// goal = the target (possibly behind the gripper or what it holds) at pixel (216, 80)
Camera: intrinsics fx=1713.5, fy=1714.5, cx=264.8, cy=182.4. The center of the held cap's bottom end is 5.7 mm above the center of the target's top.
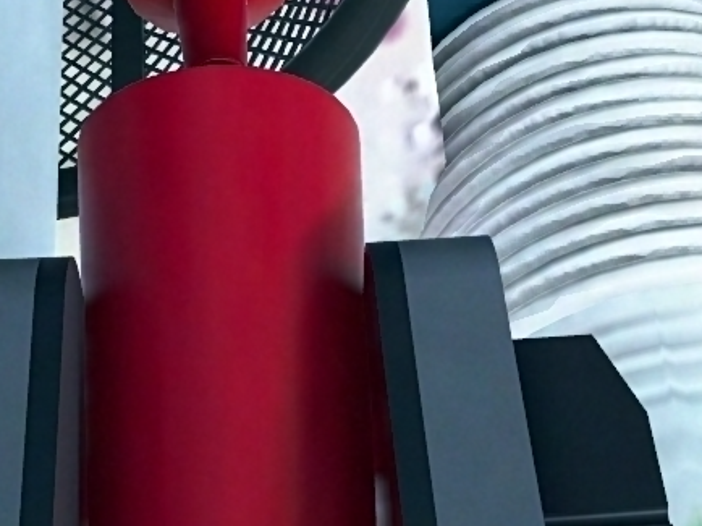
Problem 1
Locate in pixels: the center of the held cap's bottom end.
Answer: [218, 144]
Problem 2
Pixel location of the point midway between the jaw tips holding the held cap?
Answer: [228, 441]
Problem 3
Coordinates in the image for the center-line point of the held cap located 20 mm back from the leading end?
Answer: [229, 444]
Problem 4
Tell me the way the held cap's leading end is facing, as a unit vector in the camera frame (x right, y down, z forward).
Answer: [-0.04, -0.85, 0.52]
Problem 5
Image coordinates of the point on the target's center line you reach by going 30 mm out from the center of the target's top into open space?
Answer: [230, 472]
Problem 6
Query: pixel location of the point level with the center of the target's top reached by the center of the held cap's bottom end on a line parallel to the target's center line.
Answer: [216, 82]
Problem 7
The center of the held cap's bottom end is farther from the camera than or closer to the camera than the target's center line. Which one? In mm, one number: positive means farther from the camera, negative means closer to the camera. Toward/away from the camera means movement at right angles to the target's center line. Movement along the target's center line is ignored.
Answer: 0
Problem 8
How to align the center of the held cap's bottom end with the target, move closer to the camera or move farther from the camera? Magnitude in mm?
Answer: 0 mm
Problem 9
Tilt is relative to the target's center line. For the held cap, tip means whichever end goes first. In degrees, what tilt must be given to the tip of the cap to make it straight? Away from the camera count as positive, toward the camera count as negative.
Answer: +12°
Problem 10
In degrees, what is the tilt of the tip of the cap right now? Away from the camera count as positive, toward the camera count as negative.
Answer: -12°
